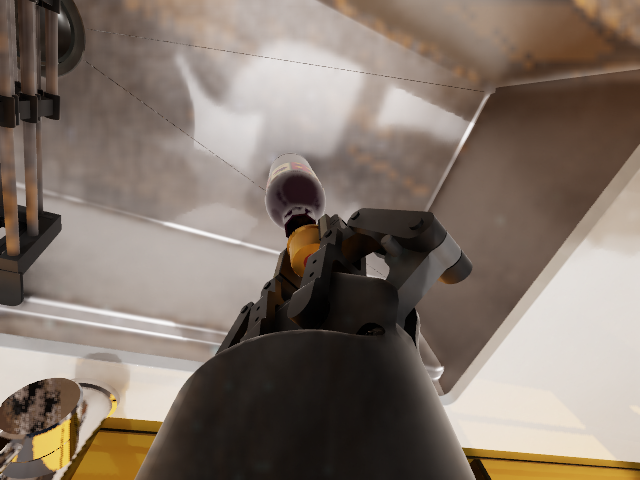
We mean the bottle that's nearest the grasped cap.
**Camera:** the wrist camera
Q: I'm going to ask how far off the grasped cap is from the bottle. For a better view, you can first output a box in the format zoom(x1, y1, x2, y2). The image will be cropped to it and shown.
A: zoom(260, 190, 360, 290)
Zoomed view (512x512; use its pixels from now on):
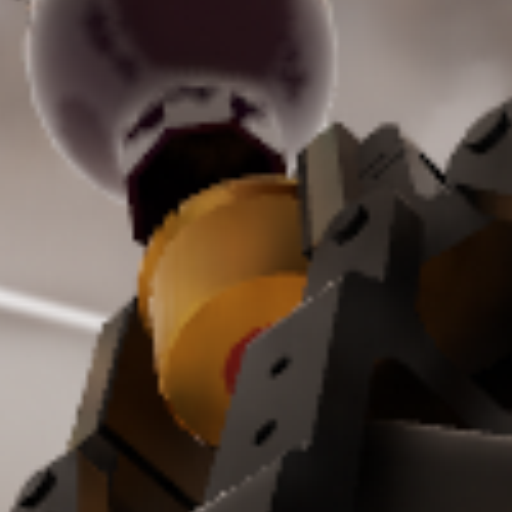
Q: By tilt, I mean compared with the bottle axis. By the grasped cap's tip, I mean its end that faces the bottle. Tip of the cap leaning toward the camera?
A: Yes
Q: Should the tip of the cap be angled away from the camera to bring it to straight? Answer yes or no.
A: yes
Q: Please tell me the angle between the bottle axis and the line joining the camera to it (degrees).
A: 23
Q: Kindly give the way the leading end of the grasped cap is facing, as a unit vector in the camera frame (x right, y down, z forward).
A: [-0.15, -0.52, 0.84]
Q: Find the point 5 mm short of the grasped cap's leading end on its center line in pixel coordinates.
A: (264, 303)
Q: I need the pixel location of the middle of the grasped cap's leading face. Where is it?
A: (259, 282)
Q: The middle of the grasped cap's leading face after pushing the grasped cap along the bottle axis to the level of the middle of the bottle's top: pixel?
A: (242, 207)
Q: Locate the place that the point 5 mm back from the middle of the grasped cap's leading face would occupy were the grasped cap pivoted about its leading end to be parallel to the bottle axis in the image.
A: (263, 299)
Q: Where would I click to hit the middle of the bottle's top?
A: (209, 198)
